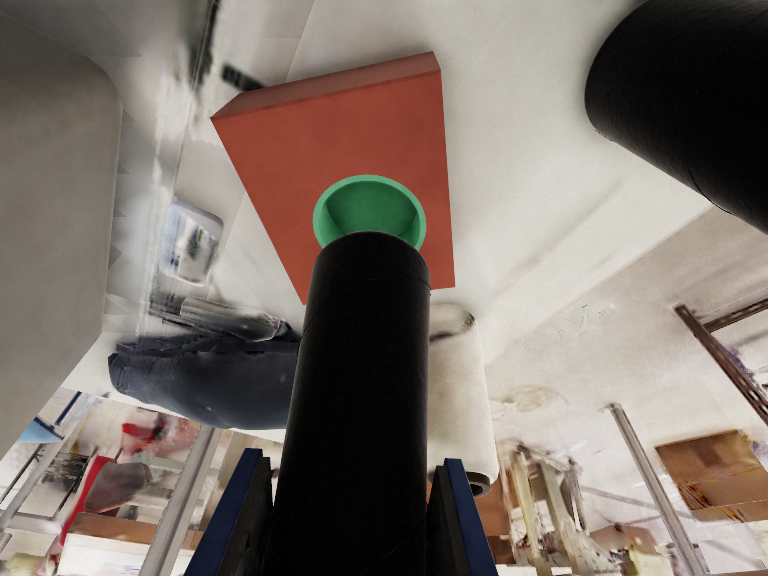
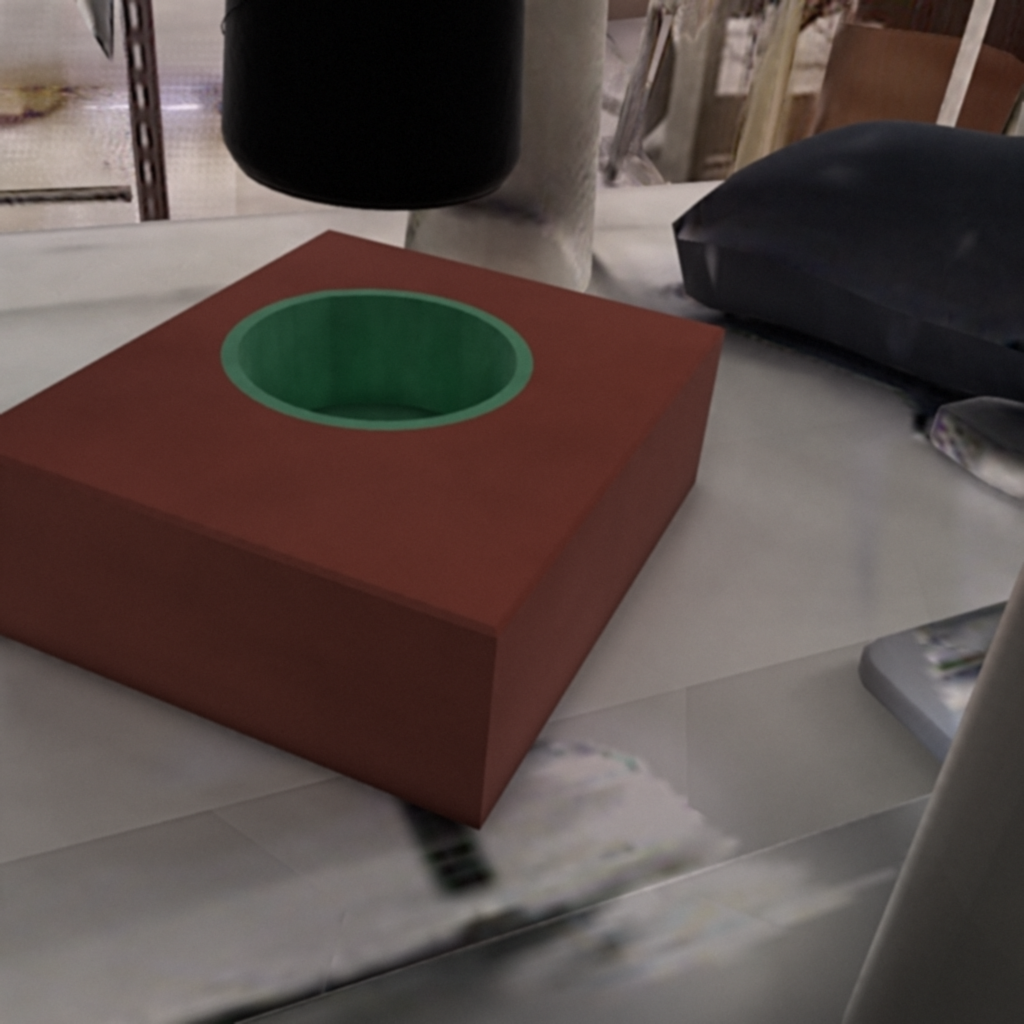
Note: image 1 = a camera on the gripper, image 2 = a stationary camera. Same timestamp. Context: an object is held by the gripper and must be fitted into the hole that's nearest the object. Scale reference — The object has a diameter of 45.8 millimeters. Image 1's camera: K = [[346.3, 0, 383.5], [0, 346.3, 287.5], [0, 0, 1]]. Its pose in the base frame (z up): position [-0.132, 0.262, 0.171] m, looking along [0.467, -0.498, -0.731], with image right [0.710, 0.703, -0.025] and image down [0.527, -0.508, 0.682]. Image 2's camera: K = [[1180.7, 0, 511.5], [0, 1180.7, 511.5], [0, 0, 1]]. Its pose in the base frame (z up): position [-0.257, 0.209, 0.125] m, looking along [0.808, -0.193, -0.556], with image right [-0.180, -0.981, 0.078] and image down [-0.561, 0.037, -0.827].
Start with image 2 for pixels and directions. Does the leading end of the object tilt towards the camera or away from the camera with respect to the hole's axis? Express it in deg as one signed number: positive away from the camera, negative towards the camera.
0
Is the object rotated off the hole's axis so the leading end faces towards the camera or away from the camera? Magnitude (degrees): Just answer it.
0°
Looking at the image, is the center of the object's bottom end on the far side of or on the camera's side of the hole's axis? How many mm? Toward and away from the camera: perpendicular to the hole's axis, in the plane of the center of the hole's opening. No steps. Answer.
Far side, 2 mm
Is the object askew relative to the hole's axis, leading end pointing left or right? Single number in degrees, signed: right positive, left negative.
-1
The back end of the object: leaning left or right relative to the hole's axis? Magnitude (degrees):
Right, 1°
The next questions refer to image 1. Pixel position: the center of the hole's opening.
(369, 228)
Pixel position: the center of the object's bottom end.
(371, 273)
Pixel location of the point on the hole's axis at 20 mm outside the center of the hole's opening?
(367, 255)
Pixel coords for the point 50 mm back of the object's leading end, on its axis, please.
(361, 386)
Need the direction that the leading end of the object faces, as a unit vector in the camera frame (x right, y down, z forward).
[0.04, -0.69, 0.72]
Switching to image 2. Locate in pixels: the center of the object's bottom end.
(372, 164)
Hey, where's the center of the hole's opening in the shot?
(378, 351)
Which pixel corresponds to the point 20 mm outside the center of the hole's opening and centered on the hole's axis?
(380, 238)
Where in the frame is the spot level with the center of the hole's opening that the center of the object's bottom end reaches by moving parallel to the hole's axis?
(370, 345)
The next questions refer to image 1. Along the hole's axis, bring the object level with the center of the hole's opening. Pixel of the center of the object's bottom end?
(375, 230)
